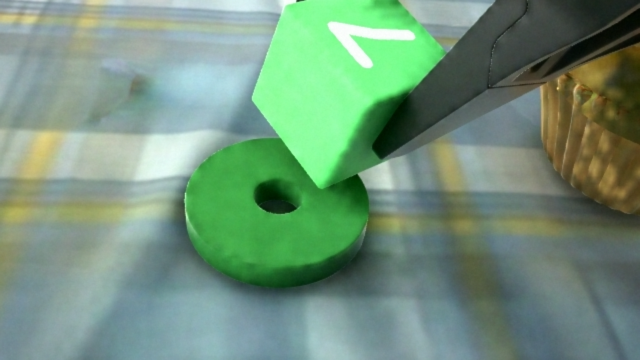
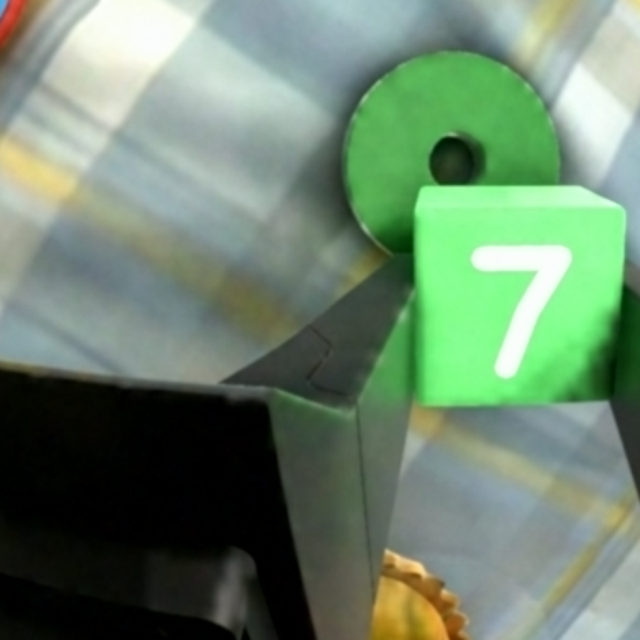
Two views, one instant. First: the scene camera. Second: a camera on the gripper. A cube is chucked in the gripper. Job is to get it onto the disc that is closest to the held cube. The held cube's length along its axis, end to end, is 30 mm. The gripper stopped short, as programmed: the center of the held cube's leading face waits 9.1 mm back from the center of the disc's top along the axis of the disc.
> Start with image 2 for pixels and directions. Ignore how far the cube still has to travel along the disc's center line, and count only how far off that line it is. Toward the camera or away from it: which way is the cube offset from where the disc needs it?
Away
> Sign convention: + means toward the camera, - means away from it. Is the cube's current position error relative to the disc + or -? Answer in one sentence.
The error is -.
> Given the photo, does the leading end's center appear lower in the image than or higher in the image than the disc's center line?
lower
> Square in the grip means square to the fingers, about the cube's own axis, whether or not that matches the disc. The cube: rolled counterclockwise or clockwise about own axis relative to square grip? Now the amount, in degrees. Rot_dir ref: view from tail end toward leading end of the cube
1° counterclockwise
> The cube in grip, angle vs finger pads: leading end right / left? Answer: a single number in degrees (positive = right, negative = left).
0
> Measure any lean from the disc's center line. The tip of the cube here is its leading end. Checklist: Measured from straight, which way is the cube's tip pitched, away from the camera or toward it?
The tip is pitched 14° away from the camera.
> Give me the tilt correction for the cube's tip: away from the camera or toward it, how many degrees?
Toward the camera, 14°
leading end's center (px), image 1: (330, 126)
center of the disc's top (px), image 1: (278, 194)
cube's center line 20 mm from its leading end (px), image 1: (359, 70)
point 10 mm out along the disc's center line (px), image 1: (280, 163)
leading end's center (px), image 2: (500, 266)
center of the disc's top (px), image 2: (458, 162)
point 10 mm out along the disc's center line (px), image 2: (475, 162)
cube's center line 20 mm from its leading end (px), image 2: (512, 293)
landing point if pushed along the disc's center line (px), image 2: (484, 260)
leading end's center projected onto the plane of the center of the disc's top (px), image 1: (326, 154)
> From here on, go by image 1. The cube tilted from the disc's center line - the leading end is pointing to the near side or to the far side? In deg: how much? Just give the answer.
9° to the far side
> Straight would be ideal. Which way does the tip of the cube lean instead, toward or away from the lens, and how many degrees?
Away from the lens, 9°
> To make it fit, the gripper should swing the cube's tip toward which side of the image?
Right
